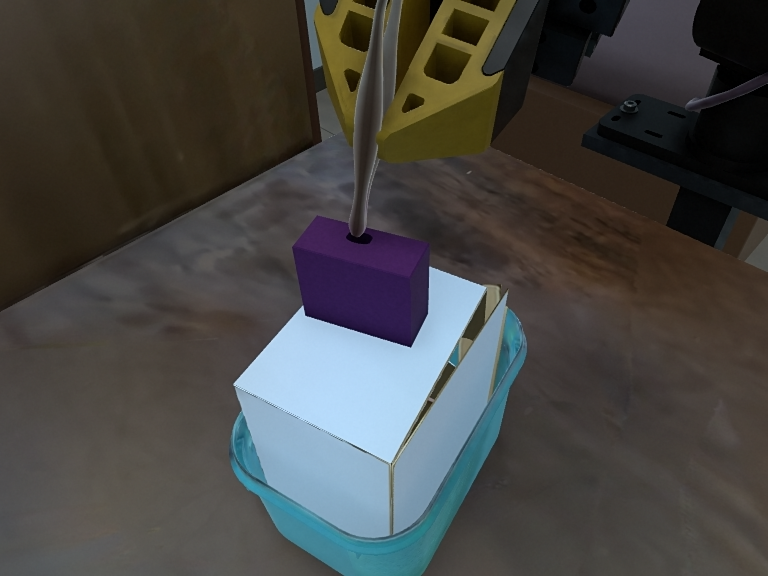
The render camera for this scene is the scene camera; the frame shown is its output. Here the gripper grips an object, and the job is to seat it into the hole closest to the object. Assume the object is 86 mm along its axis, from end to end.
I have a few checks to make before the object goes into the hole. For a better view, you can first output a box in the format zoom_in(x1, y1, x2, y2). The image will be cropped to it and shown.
zoom_in(300, 160, 420, 280)
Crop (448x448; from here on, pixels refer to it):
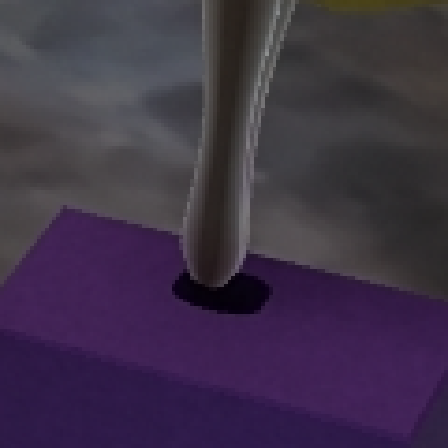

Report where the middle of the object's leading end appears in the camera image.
x=209, y=278

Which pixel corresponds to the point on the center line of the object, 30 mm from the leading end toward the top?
x=245, y=26

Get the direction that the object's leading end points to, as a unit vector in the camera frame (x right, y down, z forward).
[-0.14, 0.65, 0.75]

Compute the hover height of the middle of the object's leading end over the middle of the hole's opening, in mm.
3 mm

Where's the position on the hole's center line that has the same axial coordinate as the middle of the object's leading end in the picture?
x=219, y=267

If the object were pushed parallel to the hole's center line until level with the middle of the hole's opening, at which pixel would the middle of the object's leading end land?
x=211, y=300

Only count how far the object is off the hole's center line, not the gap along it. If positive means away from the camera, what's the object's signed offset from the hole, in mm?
-1 mm

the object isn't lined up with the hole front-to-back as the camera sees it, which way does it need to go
back, away from the camera

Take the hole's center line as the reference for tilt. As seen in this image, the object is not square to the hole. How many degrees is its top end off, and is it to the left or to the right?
10 degrees, to the right

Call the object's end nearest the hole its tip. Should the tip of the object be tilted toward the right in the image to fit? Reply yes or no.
yes

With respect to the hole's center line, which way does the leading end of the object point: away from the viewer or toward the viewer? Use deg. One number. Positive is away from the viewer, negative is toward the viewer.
+5

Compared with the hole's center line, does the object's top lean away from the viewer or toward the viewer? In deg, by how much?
toward, 5°
